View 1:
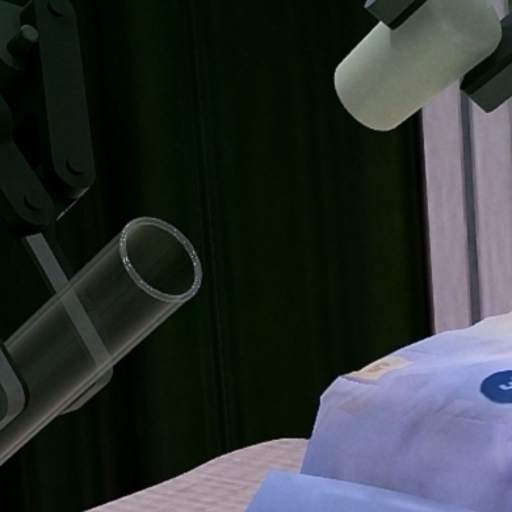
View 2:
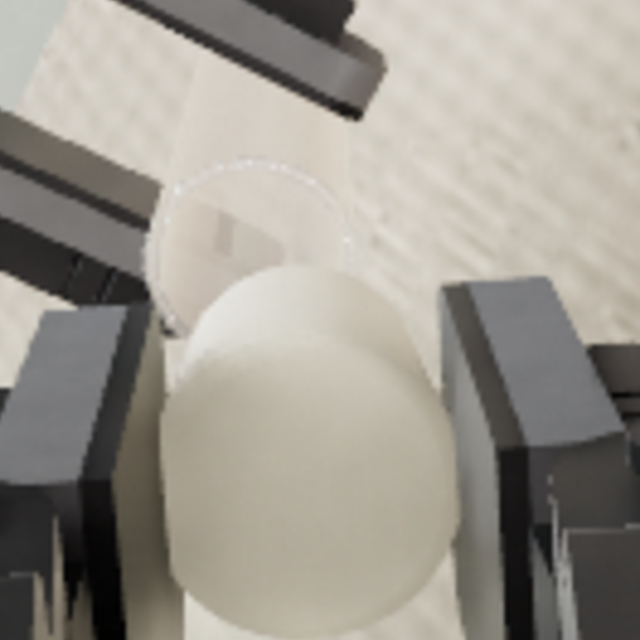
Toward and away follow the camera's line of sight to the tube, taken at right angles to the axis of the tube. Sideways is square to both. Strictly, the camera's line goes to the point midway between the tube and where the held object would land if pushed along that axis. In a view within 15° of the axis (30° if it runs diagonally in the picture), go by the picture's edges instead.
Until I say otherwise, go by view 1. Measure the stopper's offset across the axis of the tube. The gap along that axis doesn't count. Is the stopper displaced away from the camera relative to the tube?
Yes
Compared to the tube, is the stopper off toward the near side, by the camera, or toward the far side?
Toward the far side, 6.4 mm.
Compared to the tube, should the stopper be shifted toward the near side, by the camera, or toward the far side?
Toward the near side, 6.4 mm.
